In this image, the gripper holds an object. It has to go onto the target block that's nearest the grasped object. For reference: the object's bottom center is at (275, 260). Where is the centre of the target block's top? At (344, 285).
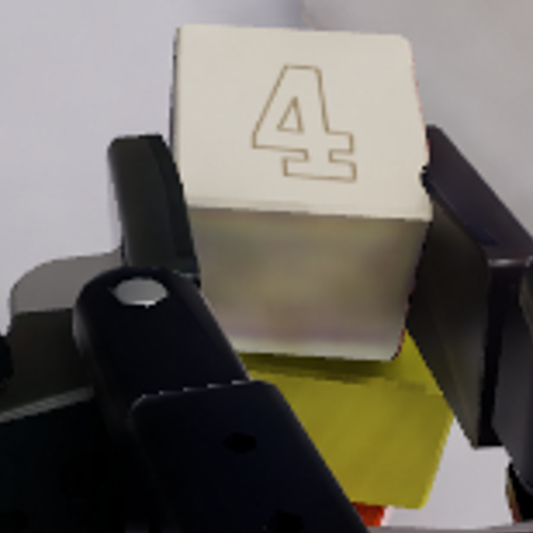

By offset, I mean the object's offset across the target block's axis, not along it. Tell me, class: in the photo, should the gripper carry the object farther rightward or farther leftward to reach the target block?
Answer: It should carry it farther rightward.
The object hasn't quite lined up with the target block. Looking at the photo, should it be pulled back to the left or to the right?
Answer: It should be pulled back to the right.
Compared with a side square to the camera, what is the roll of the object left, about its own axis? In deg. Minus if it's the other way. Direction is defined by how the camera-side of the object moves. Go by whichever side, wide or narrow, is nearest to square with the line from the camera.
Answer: -10
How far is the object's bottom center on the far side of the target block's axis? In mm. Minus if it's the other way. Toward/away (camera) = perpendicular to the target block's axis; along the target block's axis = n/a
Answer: -4
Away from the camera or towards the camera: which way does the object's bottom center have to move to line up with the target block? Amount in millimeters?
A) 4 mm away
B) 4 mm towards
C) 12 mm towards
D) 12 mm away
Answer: A
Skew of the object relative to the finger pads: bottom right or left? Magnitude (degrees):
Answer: 0°
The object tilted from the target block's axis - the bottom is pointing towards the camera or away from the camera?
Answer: away
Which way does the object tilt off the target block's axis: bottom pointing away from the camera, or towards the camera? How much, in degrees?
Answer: away, 3°
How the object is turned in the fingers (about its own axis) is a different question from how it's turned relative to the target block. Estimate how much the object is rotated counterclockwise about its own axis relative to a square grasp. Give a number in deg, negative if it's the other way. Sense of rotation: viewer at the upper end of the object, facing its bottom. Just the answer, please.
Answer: -7
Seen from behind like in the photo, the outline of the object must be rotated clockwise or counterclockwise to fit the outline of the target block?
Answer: clockwise
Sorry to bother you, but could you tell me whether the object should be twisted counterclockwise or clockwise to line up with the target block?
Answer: Clockwise
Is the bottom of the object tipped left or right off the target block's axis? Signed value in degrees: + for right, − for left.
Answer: 0
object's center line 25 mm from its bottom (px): (295, 131)
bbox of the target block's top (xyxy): [226, 190, 466, 395]
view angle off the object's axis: 38°
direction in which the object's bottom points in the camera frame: [-0.01, 0.76, 0.65]
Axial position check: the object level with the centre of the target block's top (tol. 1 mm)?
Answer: no
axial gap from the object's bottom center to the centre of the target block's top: 7 mm
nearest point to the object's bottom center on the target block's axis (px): (351, 253)
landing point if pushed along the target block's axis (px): (269, 292)
